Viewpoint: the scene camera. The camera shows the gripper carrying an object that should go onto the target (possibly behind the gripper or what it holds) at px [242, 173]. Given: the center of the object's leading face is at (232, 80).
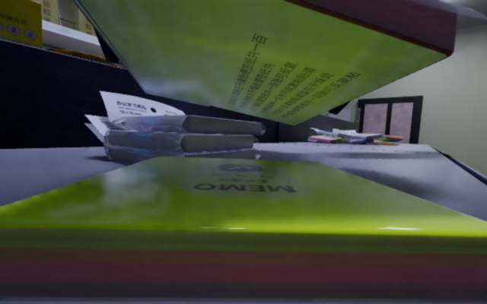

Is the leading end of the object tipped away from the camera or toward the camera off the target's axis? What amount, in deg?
toward, 10°
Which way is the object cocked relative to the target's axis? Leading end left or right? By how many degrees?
left, 9°
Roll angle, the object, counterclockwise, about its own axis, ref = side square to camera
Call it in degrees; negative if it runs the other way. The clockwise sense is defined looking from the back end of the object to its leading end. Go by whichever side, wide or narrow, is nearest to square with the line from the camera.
3
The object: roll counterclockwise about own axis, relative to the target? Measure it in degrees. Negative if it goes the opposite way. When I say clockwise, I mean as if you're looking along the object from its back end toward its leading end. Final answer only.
6
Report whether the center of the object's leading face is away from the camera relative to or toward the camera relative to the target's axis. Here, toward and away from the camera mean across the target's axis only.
away
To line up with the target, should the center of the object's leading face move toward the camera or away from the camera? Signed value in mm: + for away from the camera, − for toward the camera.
-10.4
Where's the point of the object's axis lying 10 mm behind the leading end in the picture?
(238, 53)
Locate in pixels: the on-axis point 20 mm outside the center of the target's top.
(244, 107)
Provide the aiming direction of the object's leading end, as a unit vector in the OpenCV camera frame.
[-0.19, 0.98, -0.10]
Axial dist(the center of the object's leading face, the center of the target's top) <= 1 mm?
no
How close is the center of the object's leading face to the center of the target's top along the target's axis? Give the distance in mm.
30.0 mm
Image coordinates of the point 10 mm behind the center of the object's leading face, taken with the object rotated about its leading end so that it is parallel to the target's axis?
(233, 50)
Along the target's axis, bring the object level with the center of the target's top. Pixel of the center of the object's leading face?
(229, 168)
